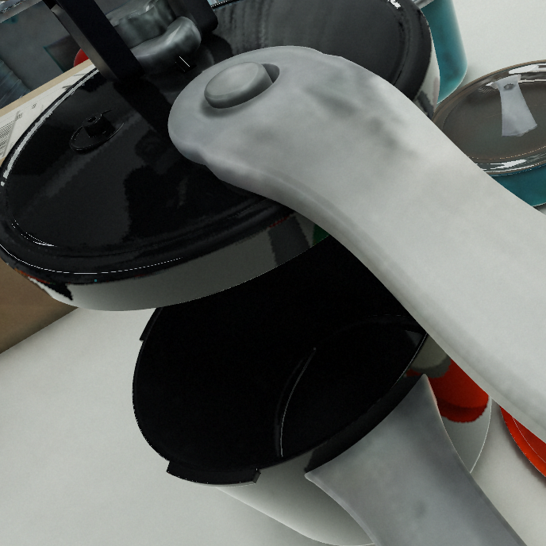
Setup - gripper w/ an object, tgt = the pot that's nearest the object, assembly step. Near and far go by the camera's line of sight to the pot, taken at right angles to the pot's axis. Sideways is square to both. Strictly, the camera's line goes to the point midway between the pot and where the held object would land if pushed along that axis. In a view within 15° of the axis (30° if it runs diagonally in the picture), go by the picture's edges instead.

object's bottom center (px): [224, 125]
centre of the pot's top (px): [281, 297]
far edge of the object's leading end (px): [171, 62]
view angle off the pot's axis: 52°
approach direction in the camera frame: [0.37, 0.69, 0.62]
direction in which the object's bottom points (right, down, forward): [0.27, 0.63, 0.73]
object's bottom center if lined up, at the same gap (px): [178, 168]
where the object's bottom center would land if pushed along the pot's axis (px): [311, 255]
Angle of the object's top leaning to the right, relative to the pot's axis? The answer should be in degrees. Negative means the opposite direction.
1
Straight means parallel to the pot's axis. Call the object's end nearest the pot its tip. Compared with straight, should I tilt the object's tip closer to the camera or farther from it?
Closer to the camera.
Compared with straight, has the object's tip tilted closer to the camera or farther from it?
Farther from the camera.
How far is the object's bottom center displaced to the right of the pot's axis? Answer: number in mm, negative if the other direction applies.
16.8
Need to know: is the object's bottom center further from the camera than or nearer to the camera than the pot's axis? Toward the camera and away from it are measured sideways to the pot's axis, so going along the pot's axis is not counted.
further
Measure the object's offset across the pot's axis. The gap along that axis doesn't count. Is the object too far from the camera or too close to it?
Too far from the camera, by 9.2 mm.
